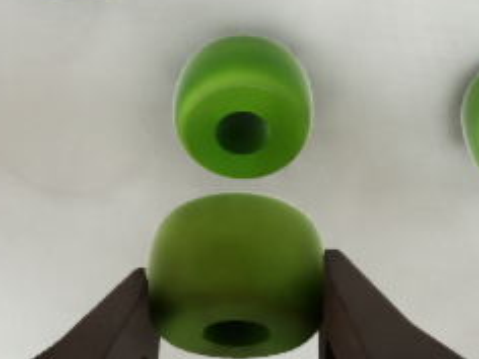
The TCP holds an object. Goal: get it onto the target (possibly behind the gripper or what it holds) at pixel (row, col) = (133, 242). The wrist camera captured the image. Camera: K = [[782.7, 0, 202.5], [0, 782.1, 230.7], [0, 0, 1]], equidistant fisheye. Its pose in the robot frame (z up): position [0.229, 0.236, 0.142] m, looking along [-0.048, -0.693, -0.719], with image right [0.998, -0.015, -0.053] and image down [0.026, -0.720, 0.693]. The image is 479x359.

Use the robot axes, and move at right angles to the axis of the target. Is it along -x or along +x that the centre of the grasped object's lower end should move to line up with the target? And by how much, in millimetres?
+x, 0.5 mm

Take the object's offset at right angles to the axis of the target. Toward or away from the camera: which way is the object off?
Toward the camera

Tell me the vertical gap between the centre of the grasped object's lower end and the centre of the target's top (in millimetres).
31.4 mm

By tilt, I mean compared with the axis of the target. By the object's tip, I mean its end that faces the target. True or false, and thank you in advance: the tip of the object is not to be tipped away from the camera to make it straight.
False

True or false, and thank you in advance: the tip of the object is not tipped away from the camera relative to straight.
True

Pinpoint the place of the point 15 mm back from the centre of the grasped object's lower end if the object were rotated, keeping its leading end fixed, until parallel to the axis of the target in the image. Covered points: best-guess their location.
(235, 297)

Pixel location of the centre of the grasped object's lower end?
(237, 228)

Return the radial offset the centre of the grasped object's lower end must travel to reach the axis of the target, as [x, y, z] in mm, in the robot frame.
[0.5, -4.4, 0.0]

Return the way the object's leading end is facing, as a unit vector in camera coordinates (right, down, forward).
[0.03, -0.88, 0.48]

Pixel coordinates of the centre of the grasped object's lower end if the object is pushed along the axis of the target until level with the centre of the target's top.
(240, 115)

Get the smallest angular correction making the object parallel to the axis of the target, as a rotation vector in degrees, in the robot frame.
[-17, -1, 0]
